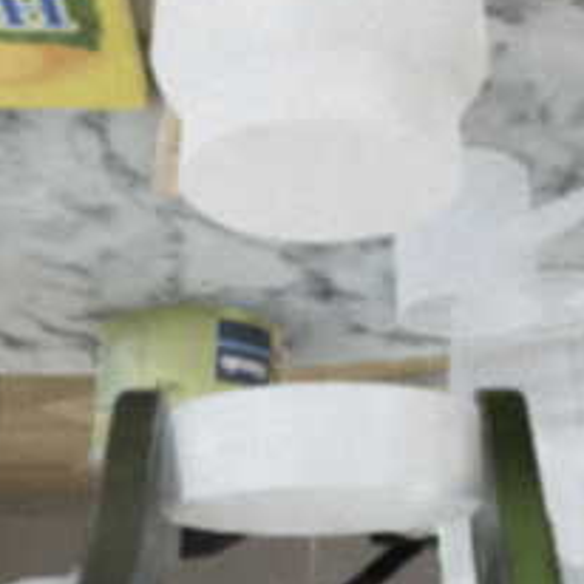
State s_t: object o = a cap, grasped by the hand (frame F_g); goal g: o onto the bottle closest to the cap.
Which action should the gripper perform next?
Shift the cap 1.66 cm nearer to the camera. Then guide it straight on.
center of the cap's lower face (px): [325, 423]
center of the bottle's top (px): [322, 187]
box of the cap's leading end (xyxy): [162, 381, 485, 454]
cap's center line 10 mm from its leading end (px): [325, 492]
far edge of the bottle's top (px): [322, 243]
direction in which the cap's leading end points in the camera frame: [-0.03, -0.91, 0.42]
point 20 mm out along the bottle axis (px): [323, 317]
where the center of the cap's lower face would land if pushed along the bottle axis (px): [324, 233]
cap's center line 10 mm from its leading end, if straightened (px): [326, 492]
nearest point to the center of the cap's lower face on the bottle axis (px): [324, 392]
